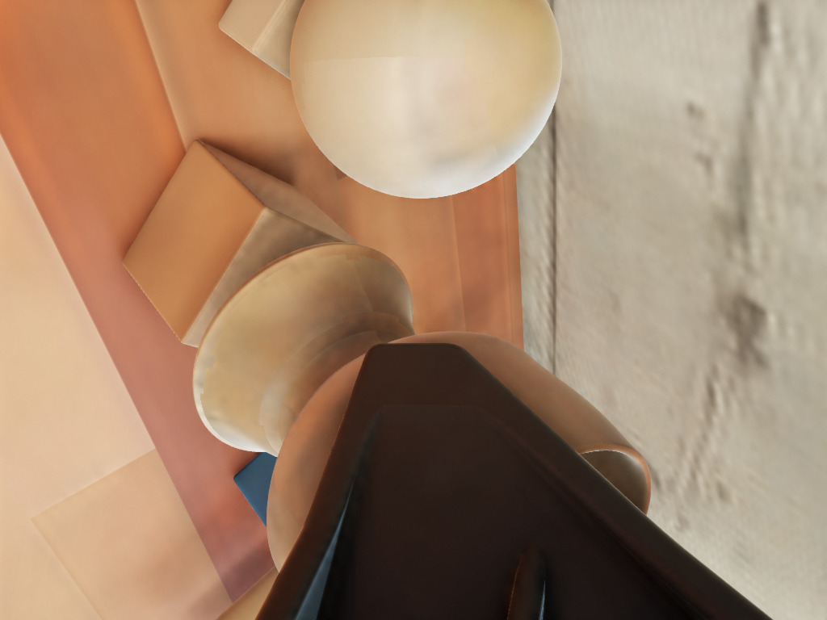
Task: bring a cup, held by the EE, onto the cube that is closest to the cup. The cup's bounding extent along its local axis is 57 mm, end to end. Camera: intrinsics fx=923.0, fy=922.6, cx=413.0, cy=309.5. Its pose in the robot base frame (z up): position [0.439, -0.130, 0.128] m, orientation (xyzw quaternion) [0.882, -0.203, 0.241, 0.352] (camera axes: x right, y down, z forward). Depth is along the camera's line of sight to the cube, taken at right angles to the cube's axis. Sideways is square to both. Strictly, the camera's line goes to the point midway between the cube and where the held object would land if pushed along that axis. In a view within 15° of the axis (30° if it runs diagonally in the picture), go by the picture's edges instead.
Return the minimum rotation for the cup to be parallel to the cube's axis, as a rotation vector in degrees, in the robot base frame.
[0, 0, 0]
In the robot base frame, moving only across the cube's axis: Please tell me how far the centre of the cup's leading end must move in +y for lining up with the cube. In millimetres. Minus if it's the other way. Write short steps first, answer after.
Move right ≈ 2.6 mm, along [0.97, 0.24, 0.00]
Move away from the camera ≈ 5.8 mm, along [0.24, -0.97, 0.00]
y: 2.6 × 0.24 + 5.8 × -0.97 = -5.0 mm
=> -5.0
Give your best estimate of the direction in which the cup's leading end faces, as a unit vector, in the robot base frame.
[0.01, 0.00, -1.00]
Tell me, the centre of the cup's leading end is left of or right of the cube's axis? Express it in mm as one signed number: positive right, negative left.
-2.6
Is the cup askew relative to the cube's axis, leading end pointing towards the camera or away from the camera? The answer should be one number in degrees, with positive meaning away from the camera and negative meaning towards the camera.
0
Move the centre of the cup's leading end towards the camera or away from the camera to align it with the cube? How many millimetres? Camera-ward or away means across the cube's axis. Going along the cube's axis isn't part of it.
Away, 5.8 mm
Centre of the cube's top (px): (280, 297)
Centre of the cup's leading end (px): (303, 345)
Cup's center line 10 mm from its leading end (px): (333, 379)
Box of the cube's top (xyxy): [178, 205, 372, 376]
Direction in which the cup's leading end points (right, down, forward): [-0.56, -0.53, 0.64]
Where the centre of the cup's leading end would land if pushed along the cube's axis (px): (254, 290)
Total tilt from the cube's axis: 1°
